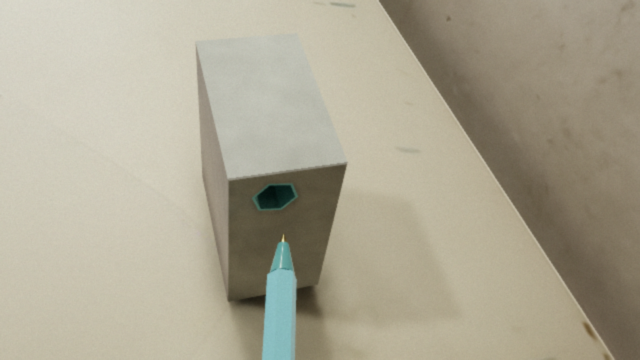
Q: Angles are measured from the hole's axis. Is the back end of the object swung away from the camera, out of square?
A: No
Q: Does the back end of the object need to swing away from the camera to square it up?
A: Yes
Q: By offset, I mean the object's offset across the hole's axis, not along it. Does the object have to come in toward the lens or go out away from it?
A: out
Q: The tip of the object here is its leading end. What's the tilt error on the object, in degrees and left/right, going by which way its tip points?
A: 14° right
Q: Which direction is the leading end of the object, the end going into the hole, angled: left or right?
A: right
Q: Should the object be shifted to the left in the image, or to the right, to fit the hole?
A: It should be shifted to the right.
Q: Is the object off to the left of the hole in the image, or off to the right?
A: It's off to the left.
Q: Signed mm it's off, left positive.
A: 1 mm
